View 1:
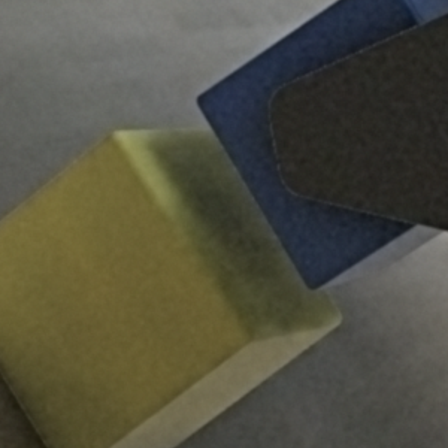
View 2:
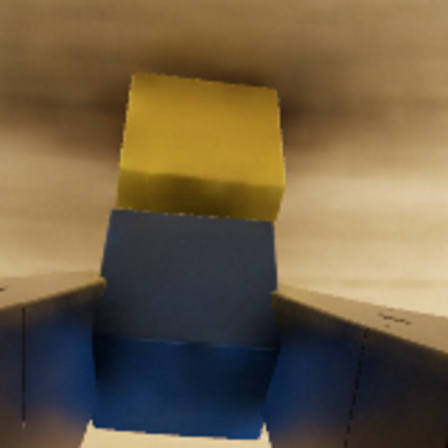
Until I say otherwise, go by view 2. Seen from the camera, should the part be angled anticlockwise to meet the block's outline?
No

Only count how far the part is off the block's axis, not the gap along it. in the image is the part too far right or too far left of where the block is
too far left

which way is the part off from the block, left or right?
left

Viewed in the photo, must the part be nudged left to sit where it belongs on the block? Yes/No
No

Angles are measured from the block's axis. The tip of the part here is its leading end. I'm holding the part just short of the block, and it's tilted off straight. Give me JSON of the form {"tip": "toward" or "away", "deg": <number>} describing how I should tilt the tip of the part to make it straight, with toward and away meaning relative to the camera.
{"tip": "toward", "deg": 4}

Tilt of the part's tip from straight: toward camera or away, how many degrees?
Away, 4°

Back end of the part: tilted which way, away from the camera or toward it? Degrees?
Toward the camera, 4°
